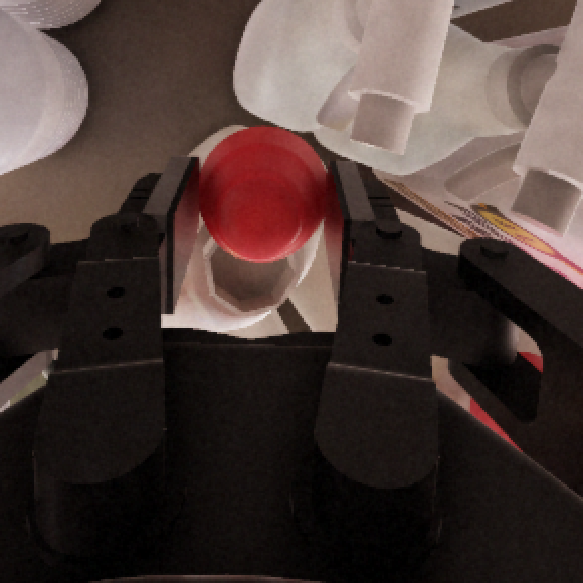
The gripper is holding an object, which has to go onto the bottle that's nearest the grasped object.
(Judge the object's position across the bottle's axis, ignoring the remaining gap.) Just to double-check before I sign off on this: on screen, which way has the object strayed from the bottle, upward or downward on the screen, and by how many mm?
Upward, 23.6 mm
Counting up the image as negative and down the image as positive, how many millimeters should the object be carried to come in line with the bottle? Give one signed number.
+23.6 mm
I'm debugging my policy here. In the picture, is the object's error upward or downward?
Upward
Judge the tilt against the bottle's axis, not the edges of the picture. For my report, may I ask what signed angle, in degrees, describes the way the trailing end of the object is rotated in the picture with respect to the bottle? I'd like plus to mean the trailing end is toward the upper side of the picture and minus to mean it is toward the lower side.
-3.4°
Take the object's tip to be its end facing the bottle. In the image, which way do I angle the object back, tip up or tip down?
Tip down
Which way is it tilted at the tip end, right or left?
right
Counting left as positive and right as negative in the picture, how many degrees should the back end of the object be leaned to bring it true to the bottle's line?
-10.1°
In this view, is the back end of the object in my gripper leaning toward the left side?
Yes
